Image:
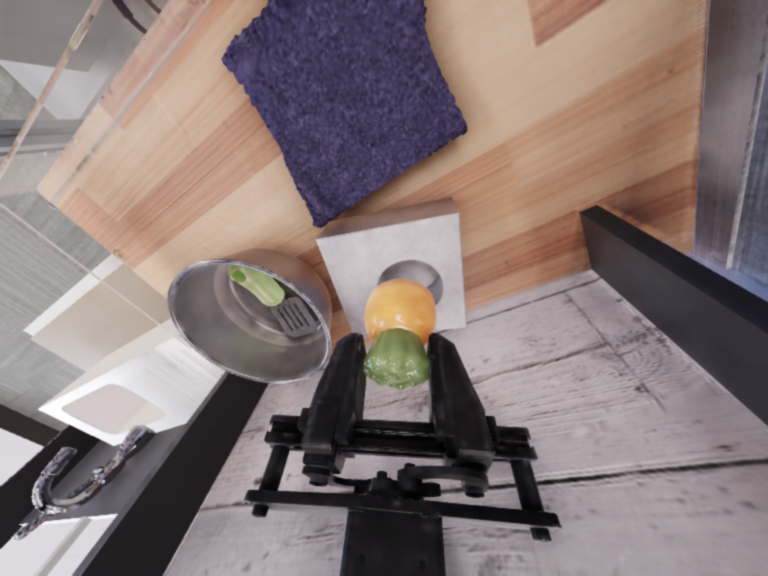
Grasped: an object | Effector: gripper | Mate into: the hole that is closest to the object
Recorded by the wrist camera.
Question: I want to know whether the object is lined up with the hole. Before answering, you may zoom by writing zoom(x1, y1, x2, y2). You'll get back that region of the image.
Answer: zoom(280, 210, 540, 470)
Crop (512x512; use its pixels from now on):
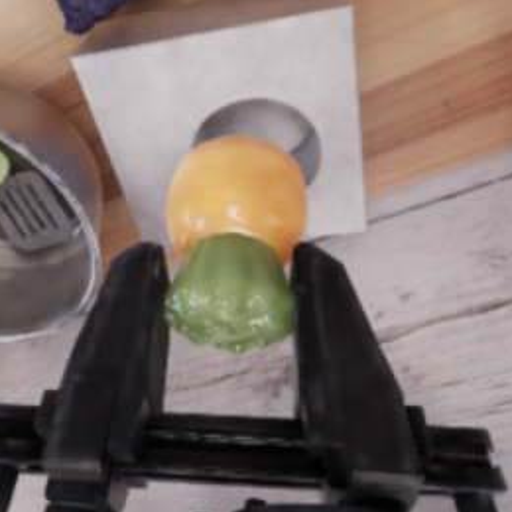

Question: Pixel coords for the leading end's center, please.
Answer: (239, 178)

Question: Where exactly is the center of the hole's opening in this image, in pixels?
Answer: (255, 157)

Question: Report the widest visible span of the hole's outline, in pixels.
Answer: 130 px

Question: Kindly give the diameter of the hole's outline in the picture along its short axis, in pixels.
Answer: 109 px

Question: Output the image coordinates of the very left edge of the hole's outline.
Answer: (189, 154)

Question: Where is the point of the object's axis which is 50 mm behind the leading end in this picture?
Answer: (230, 341)

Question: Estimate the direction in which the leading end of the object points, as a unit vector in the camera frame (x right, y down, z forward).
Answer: [0.09, -0.69, 0.72]

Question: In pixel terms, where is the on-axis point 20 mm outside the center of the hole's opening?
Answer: (254, 194)

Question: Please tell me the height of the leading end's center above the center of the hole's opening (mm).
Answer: 20.4 mm

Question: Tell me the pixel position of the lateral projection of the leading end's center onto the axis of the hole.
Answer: (254, 195)

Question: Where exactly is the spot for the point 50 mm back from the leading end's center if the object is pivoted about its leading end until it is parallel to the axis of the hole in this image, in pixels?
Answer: (229, 319)

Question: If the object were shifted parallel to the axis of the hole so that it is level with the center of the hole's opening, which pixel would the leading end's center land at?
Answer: (241, 141)

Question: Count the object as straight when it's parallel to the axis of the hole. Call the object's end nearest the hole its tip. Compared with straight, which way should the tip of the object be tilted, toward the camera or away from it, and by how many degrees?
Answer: Away from the camera, 10°

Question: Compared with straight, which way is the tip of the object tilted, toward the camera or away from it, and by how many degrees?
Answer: Toward the camera, 10°

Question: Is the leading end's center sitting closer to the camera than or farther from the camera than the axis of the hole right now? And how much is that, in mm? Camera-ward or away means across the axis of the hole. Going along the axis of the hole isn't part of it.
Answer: closer, 6.1 mm

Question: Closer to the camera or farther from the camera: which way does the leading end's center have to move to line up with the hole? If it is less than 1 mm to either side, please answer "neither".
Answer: farther

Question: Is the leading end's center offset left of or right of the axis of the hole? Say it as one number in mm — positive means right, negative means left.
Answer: -4.8
